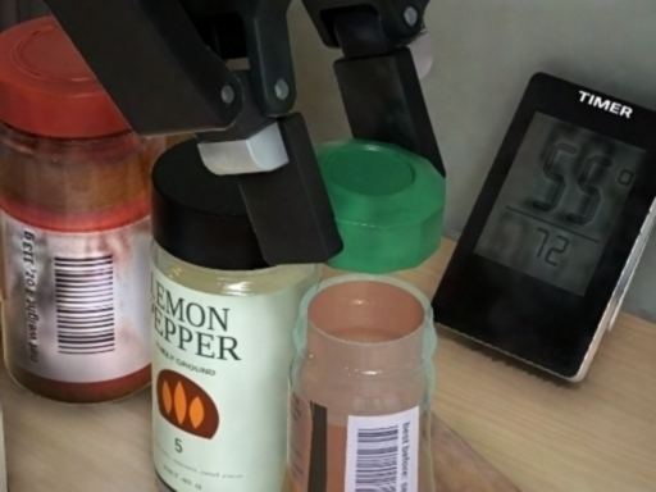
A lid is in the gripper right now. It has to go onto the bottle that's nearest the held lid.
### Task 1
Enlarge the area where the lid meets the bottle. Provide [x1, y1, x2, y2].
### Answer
[240, 110, 530, 400]
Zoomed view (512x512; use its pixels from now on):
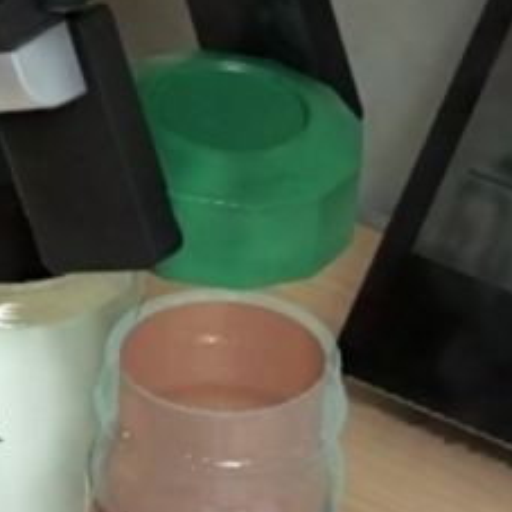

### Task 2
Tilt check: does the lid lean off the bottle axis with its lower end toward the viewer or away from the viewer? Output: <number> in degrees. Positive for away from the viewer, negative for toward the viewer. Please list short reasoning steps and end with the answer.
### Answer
If it were straight, the lid would be seen about 59° from end-on
It's seen about 56° from end-on
Its top leans 59 - 56 = 3° toward the viewer, so its lower end points away from the viewer
Answer: 3

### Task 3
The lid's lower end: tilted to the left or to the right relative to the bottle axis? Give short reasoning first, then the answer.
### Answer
Lower end at (214, 207)
10 mm back along its center line: (223, 149)
If it were straight, that would be at (217, 147)
The difference has a component of 6.0 px to the right
At about 7.03 px/mm, that's 6.0 / 7.03 = 0.9 mm
Its top leans asin(0.9 / 10) = 5° that way, so its lower end points to the left
Answer: left
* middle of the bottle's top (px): (222, 351)
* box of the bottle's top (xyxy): [106, 287, 339, 417]
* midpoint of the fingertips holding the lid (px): (213, 206)
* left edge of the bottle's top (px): (103, 345)
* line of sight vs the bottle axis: 56 degrees
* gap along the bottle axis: 25.2 mm
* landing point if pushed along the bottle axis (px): (208, 354)
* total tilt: 5 degrees
